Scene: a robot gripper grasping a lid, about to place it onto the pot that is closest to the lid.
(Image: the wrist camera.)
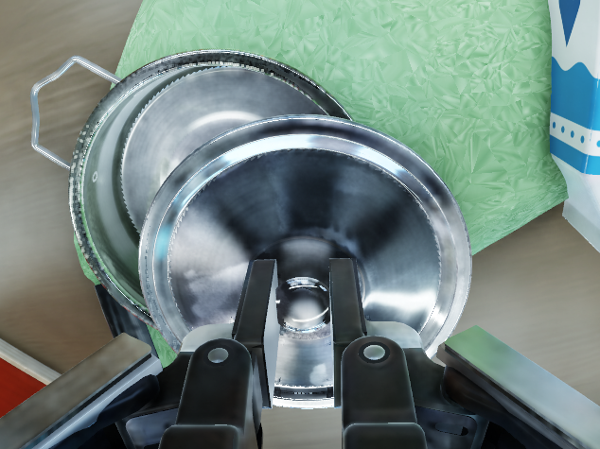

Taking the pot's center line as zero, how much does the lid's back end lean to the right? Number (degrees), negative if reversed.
0

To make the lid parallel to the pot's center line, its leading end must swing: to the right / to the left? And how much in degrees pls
0°

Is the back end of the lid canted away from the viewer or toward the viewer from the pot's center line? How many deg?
Toward, 1°

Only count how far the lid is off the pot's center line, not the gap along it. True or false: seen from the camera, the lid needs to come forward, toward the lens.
True

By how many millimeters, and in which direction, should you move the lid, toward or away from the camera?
9.9 mm toward the camera
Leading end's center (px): [304, 284]
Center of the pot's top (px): [215, 219]
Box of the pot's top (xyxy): [67, 48, 383, 348]
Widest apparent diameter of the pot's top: 322 px
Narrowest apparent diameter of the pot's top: 296 px
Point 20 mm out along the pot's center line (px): [199, 250]
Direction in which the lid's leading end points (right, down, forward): [-0.02, -0.49, 0.87]
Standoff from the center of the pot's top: 6.6 mm
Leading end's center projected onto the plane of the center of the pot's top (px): [304, 273]
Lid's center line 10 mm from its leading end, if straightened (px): [302, 303]
